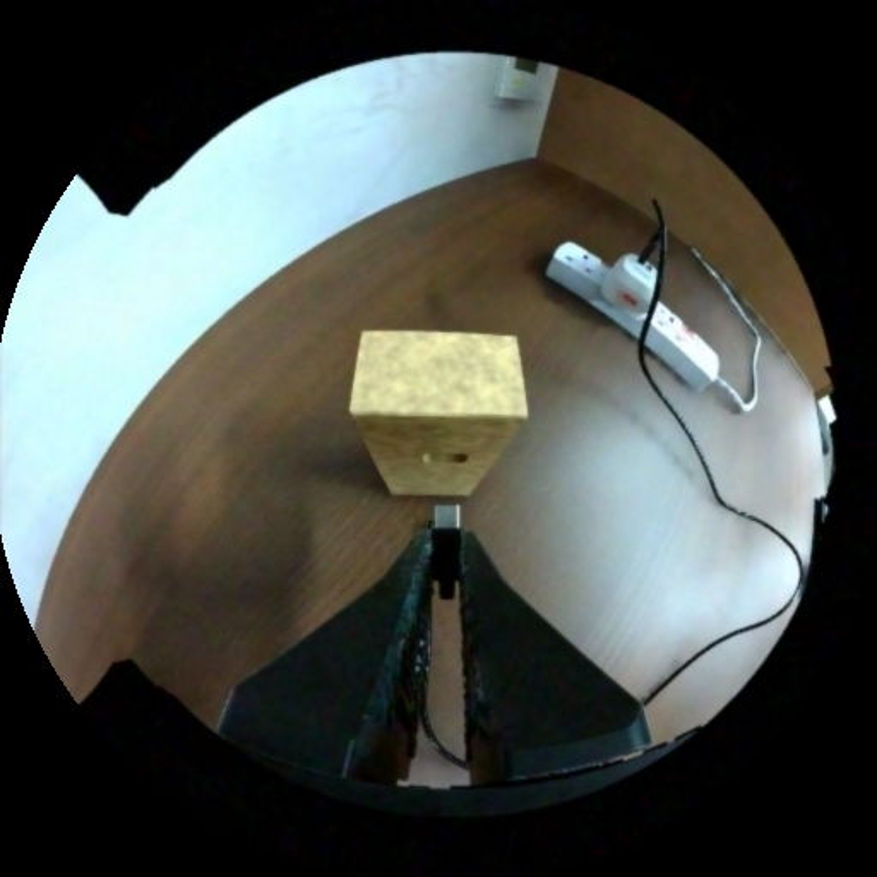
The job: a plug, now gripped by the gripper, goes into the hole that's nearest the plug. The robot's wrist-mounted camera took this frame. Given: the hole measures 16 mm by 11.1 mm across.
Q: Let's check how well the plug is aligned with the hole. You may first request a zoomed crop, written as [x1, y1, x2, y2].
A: [310, 410, 570, 670]
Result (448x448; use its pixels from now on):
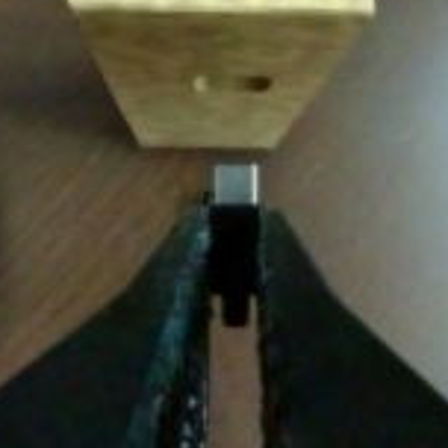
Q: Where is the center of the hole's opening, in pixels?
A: (232, 84)
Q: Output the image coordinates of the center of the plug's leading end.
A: (236, 165)
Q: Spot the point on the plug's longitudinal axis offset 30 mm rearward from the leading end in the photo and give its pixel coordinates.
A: (235, 317)
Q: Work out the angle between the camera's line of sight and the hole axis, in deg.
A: 73°
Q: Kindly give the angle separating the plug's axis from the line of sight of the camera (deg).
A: 87°
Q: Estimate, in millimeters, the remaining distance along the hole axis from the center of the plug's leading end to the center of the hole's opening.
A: 17.6 mm
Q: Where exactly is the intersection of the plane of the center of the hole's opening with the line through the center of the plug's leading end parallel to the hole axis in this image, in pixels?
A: (236, 79)
